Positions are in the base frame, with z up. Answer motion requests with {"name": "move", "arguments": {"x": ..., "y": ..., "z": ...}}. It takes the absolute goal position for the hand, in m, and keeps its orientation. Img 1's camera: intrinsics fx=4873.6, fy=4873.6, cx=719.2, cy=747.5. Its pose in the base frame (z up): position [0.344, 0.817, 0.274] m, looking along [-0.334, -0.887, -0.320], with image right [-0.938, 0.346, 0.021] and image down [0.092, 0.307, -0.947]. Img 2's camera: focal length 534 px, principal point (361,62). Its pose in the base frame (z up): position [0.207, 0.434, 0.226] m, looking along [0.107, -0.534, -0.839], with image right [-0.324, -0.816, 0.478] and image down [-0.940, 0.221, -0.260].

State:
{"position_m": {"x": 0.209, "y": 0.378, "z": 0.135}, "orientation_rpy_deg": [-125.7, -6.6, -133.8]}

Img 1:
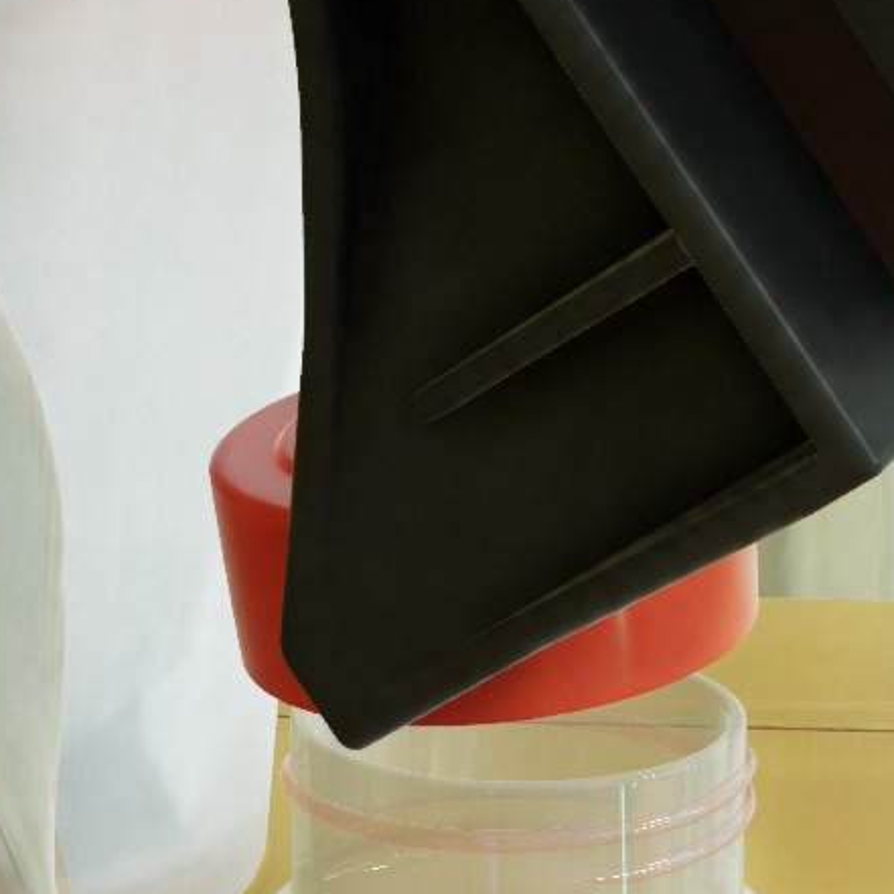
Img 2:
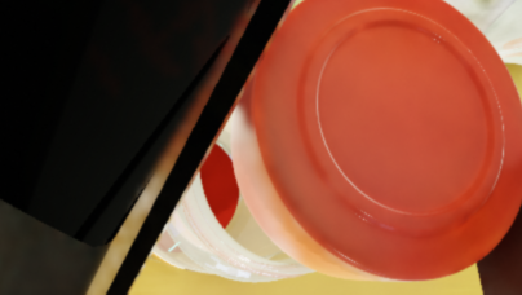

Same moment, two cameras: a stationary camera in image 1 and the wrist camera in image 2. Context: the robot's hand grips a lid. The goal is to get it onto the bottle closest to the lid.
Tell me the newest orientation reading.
[-125.7, -6.6, -133.8]

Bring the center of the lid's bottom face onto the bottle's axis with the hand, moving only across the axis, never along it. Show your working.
Now at {"x": 0.209, "y": 0.378, "z": 0.135}
Move by {"x": 0.001, "y": 0.010, "z": 0.000}
x: 0.209 + 0.001 = 0.210
y: 0.378 + 0.010 = 0.388
z: 0.135 + 0.000 = 0.135
=> {"name": "move", "arguments": {"x": 0.210, "y": 0.388, "z": 0.135}}

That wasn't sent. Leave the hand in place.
{"name": "move", "arguments": {"x": 0.209, "y": 0.378, "z": 0.135}}
